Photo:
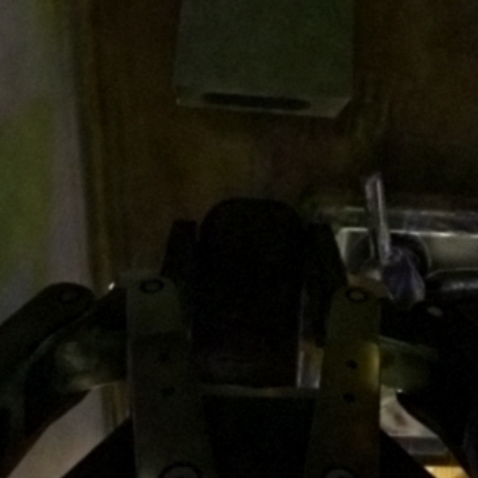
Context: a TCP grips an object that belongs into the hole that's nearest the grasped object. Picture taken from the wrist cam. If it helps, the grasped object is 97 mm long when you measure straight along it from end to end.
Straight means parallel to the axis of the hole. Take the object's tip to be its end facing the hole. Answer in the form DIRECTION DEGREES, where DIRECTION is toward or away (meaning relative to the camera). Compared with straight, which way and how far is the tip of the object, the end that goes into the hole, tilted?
toward 11.7

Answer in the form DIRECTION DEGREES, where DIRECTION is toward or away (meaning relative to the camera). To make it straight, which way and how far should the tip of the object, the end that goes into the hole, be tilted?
away 11.7

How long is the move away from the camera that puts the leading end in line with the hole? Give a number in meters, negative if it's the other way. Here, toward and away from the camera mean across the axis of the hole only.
-0.0066

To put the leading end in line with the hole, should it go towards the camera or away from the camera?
Towards
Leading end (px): [255, 197]
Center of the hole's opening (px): [255, 102]
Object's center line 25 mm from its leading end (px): [249, 273]
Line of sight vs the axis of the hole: 74.7°
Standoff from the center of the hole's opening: 0.0312 m
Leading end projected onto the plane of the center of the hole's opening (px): [261, 107]
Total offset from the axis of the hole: 0.0069 m
